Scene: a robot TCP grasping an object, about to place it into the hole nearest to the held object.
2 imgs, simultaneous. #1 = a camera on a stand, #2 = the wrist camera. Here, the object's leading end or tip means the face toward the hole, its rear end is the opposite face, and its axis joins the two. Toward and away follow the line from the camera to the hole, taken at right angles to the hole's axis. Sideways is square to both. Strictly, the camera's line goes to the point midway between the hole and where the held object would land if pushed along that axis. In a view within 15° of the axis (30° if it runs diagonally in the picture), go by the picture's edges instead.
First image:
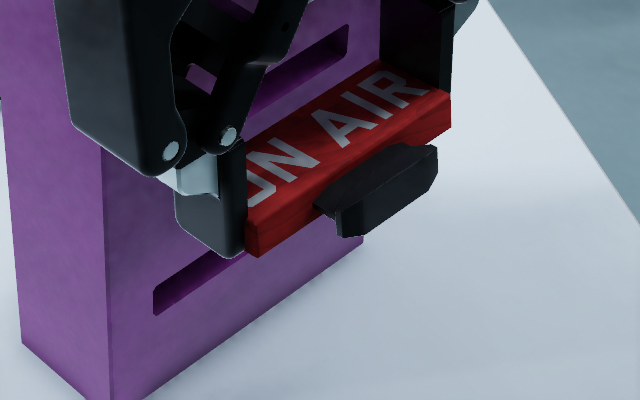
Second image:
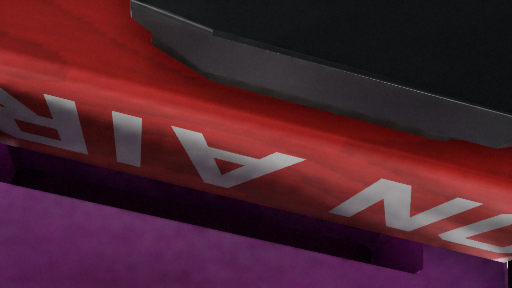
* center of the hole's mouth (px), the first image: (253, 98)
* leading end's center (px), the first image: (283, 133)
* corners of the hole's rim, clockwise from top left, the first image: (150, 145), (349, 21), (346, 56), (151, 179)
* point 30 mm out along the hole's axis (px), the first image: (331, 154)
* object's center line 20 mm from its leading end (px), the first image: (336, 162)
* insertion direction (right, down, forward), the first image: [-0.71, -0.52, 0.47]
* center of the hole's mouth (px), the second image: (214, 192)
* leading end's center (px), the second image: (267, 165)
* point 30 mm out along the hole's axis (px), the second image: (254, 95)
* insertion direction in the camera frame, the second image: [-0.22, 0.46, 0.86]
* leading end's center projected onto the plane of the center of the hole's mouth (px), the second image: (242, 209)
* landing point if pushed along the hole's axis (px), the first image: (239, 101)
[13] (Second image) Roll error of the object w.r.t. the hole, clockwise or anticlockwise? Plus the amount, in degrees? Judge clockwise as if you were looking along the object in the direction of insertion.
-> 0°
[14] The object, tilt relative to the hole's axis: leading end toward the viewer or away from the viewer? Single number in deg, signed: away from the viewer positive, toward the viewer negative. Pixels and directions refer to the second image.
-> +9
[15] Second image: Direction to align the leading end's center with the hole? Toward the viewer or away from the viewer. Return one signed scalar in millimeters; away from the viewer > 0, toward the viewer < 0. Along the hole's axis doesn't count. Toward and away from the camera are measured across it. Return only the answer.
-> +1
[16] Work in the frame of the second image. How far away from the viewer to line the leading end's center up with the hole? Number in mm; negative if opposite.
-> +1
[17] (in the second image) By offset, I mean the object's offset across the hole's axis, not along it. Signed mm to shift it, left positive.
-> 5 mm
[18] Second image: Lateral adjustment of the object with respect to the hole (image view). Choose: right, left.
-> Left
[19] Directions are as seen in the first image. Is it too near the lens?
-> Yes
